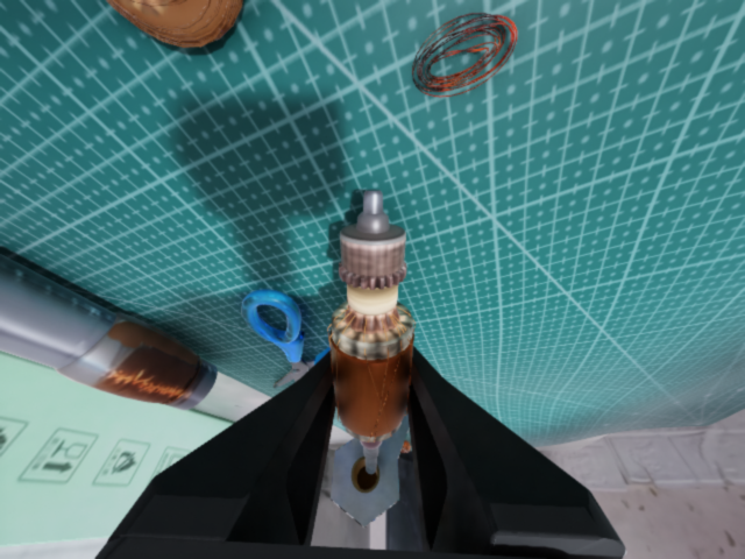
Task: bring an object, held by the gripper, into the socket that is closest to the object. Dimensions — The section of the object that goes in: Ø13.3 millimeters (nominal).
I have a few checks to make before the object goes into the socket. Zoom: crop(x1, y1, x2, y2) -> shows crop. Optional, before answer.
crop(310, 390, 430, 510)
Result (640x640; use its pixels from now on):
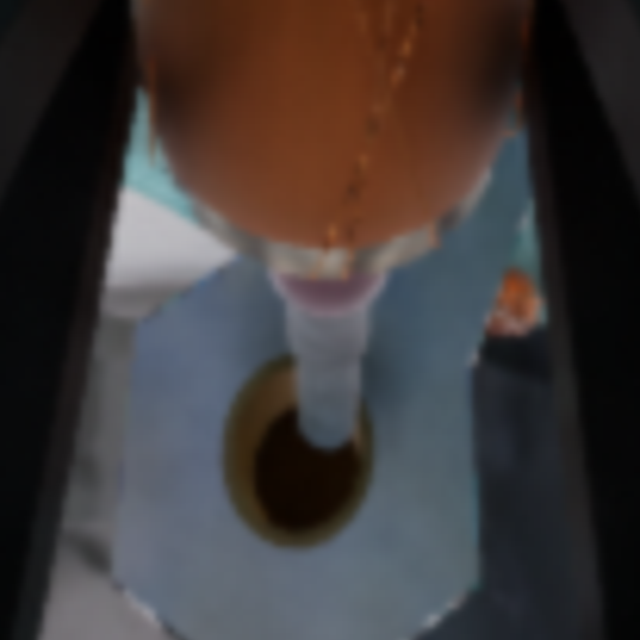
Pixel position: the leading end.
(327, 419)
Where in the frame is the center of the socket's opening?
(297, 447)
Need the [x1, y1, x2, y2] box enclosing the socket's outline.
[233, 368, 361, 532]
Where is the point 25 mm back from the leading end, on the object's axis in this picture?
(328, 288)
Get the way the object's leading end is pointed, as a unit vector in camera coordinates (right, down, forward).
[-0.01, 0.88, 0.47]
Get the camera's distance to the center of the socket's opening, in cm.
18.4 cm
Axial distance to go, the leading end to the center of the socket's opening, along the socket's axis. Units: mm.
Unclear from nearly end-on: probably 0 to 14 mm. A side view would settle it.
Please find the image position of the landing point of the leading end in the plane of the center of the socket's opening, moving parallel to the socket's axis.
(328, 424)
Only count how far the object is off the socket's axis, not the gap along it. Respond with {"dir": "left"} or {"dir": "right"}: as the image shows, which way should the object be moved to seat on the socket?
{"dir": "left"}
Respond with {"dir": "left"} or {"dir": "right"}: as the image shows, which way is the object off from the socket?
{"dir": "right"}
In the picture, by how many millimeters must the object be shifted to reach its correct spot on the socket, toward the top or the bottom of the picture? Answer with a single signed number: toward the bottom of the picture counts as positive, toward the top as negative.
+2.0 mm
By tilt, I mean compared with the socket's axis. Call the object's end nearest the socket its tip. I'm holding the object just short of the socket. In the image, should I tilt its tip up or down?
Up
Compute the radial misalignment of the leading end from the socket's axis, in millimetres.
3.9
